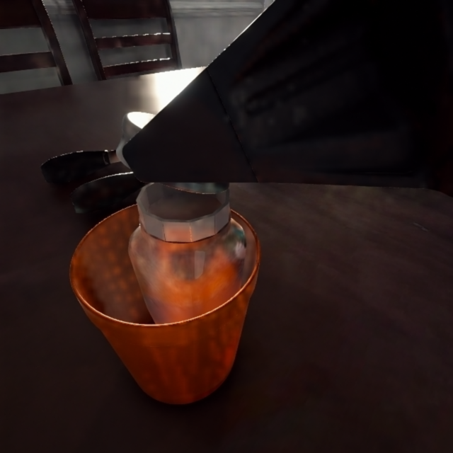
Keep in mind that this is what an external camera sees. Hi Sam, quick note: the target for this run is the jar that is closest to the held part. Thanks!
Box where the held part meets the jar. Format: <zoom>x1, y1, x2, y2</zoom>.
<zoom>100, 80, 290, 270</zoom>
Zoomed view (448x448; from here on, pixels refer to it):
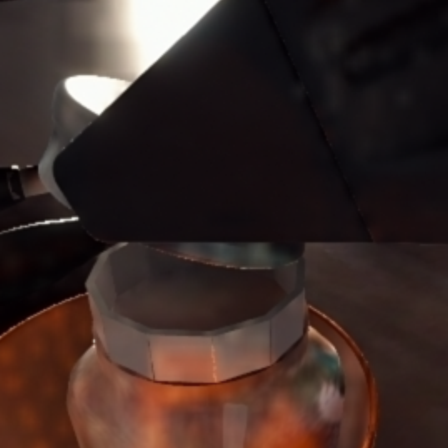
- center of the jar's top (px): (198,271)
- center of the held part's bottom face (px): (178,206)
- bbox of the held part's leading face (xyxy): [37, 153, 302, 270]
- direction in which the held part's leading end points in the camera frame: [-0.34, 0.84, 0.43]
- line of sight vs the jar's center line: 58 degrees
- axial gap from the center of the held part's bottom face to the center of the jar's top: 10 mm
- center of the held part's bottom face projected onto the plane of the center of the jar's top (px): (184,263)
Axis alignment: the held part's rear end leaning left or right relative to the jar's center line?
right
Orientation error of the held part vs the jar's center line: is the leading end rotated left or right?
left
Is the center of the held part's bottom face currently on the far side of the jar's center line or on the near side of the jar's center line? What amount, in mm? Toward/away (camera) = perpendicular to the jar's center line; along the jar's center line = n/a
3 mm to the far side
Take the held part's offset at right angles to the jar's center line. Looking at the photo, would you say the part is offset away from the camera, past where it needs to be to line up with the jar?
Yes
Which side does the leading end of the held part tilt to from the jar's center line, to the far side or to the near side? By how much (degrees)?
8 degrees to the near side
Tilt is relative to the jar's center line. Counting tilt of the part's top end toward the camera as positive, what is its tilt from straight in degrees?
-8°
